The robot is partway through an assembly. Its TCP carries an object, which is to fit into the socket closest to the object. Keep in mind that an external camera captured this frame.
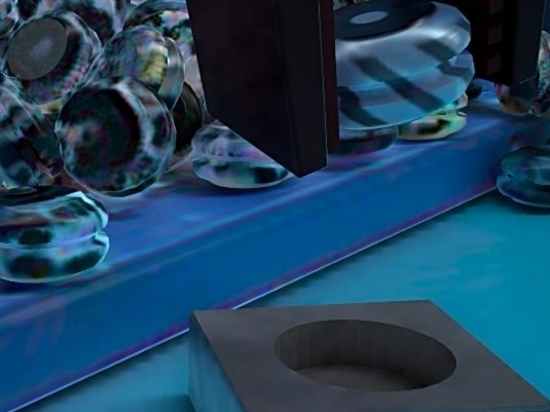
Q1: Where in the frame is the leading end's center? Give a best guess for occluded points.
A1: [381, 107]

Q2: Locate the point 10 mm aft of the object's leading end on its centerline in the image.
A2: [370, 32]

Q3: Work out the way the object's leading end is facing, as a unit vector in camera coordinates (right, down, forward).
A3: [0.27, 0.87, 0.40]

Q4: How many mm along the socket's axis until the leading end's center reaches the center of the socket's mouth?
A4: 32.3 mm

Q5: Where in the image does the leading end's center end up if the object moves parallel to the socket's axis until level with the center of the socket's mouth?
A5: [363, 340]

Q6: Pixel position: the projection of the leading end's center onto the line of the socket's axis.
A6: [380, 113]

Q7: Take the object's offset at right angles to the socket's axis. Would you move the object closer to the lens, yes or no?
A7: Yes

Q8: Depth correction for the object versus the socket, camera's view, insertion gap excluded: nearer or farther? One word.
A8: nearer

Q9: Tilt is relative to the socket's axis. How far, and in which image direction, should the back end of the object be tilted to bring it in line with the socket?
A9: 11° to the right

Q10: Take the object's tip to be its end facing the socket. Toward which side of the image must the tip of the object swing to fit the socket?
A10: Left

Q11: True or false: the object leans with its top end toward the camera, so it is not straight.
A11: True

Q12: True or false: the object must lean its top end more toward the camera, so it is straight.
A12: False

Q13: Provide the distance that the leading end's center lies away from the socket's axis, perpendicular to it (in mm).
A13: 4.2
